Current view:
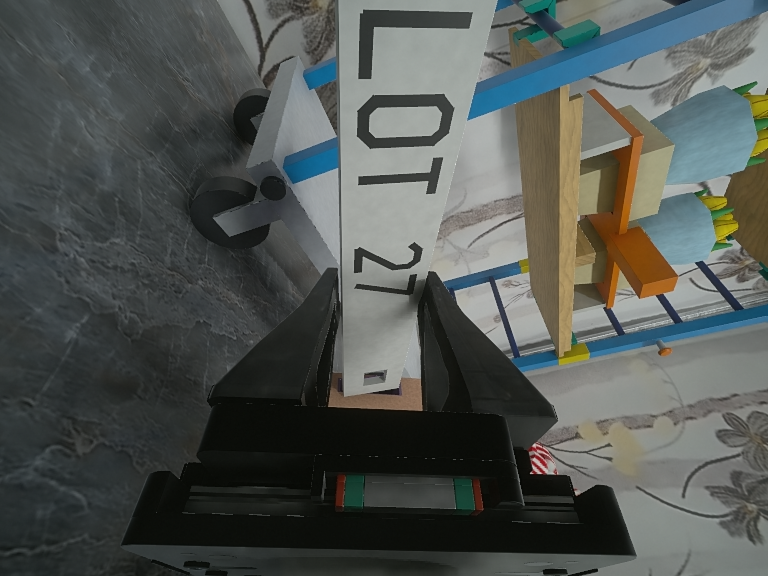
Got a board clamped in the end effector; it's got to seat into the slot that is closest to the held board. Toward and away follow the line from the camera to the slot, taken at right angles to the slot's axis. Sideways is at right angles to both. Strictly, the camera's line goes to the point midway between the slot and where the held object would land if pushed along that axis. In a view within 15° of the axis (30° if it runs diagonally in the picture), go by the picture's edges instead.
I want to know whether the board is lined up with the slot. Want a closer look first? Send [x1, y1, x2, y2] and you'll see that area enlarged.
[300, 270, 470, 440]
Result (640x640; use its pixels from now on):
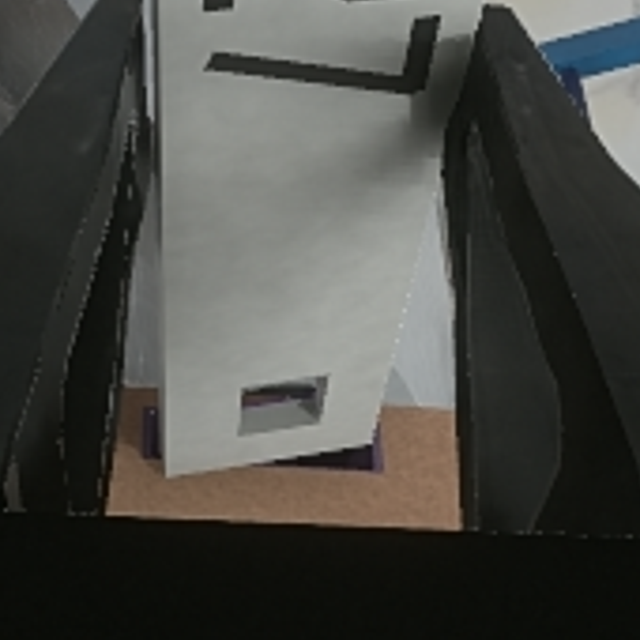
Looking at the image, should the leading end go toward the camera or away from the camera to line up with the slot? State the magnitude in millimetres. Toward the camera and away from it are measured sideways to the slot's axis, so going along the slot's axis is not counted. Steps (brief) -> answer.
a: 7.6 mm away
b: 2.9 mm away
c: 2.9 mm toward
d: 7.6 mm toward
Leading end at (266, 446), slot at (264, 440)
Gap along the axis ≈ 3.5 mm
Pushed straight in, it lands at (261, 456)
Its miss has a component of 16.0 px toward the camera
Scale that way ≈ 5.44 px/mm
Offset = 16.0 / 5.44 = 2.9 mm
Answer: b
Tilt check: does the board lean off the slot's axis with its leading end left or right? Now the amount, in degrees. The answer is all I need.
Right, 8°
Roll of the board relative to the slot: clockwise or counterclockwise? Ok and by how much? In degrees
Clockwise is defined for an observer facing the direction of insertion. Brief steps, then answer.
Across its leading end, its midline runs from (162, 463) to (368, 430)
Matched to the slot, that would run from (161, 448) to (370, 445)
So it's rolled about 9° counterclockwise
Answer: Counterclockwise, 9°
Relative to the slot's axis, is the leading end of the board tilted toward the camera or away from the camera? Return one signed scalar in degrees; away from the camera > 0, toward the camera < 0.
7
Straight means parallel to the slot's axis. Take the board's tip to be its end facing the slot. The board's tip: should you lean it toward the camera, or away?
toward
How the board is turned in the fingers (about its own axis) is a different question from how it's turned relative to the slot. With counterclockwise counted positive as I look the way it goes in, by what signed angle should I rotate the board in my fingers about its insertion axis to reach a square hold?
-12°
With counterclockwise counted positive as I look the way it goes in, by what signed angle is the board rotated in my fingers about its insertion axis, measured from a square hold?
12°
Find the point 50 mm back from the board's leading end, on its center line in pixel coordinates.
(284, 293)
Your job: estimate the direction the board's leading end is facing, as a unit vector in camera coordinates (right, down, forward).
[-0.08, 0.62, 0.78]
